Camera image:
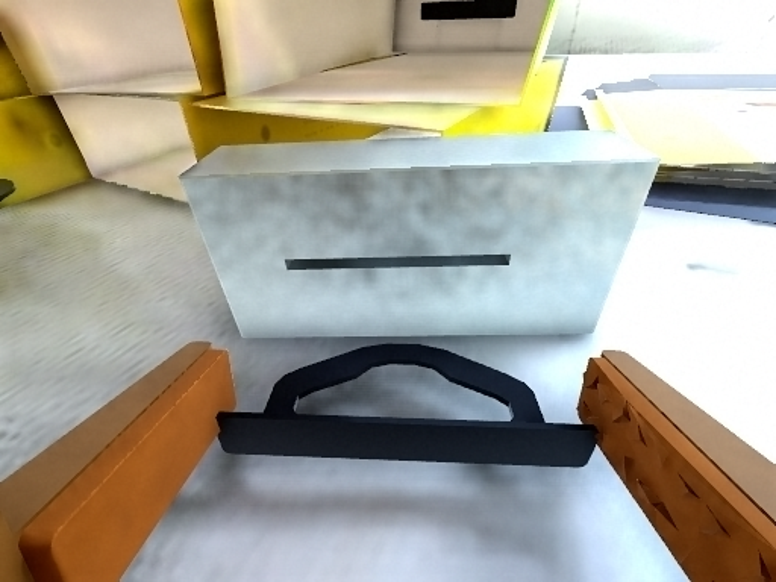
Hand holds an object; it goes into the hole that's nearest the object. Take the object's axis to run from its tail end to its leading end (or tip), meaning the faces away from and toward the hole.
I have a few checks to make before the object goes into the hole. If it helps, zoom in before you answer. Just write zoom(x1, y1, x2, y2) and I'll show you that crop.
zoom(230, 170, 620, 560)
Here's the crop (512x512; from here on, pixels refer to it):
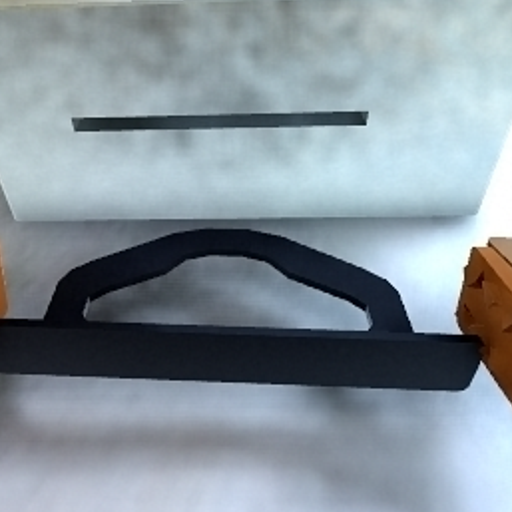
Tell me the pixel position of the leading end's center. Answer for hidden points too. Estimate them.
[227, 231]
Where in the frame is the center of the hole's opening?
[217, 121]
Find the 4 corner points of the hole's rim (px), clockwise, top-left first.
[71, 118], [368, 110], [366, 125], [74, 131]
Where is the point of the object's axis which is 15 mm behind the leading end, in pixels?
[226, 300]
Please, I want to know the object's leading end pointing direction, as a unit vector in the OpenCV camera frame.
[0.05, -0.53, 0.85]
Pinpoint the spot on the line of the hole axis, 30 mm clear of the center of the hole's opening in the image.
[213, 250]
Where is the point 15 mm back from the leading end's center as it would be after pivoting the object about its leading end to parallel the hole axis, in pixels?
[226, 305]
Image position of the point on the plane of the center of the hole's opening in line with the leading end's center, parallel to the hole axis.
[227, 183]
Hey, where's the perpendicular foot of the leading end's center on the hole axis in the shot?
[216, 166]
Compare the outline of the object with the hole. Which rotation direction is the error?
Clockwise
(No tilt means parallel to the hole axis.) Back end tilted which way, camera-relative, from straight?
Toward the camera.
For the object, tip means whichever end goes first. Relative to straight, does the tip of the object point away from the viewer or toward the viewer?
away
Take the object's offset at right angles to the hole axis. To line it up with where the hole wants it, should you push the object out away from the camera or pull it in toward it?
Pull in
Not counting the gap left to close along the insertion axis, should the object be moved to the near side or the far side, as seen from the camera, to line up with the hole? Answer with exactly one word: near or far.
near
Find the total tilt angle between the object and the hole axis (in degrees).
5
